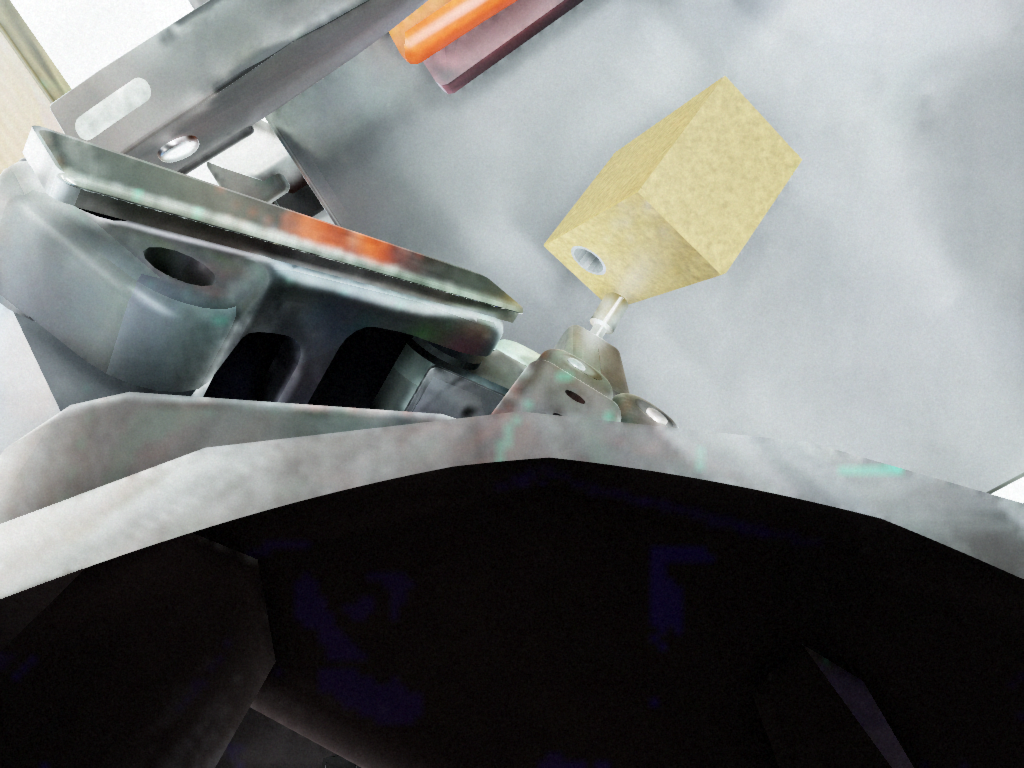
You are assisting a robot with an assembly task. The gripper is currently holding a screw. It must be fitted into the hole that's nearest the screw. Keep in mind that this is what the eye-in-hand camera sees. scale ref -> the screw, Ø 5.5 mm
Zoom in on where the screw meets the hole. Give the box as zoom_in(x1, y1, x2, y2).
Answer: zoom_in(530, 230, 690, 390)
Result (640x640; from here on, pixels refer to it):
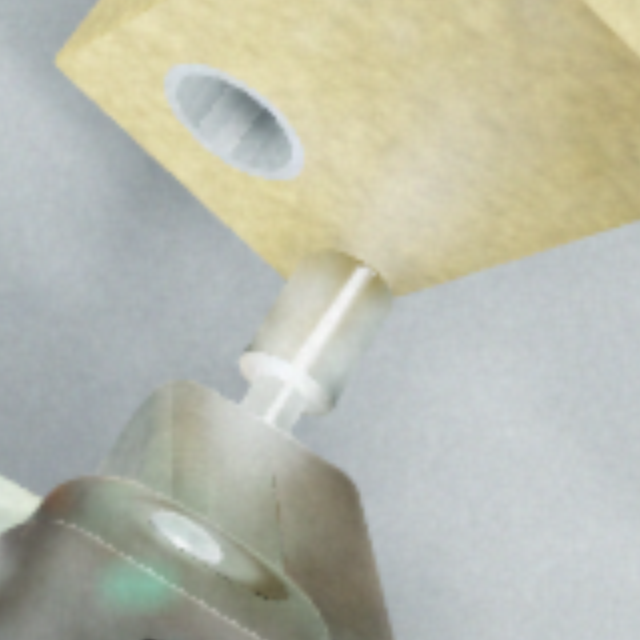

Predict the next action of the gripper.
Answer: Swing the screw's back end 4 degrees left, pivoting on its leading end. Move the screw 10 mm left and 5 mm closer to the camera. Then push it straight in.

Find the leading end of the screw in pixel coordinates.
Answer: [350, 278]

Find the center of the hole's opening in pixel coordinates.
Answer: [233, 122]

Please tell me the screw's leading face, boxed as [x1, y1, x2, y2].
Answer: [305, 245, 397, 310]

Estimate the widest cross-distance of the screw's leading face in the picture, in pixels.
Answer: 104 px

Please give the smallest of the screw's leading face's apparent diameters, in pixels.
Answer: 44 px

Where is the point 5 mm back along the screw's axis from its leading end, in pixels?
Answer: [305, 352]

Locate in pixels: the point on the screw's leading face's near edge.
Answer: [365, 260]

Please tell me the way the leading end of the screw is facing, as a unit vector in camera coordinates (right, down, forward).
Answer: [0.52, -0.81, 0.27]

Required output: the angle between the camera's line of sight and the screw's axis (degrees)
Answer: 65 degrees

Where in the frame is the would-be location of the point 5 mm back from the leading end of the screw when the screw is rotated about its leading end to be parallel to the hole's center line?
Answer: [300, 348]

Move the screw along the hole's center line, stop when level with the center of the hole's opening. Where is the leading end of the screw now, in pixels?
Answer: [358, 267]
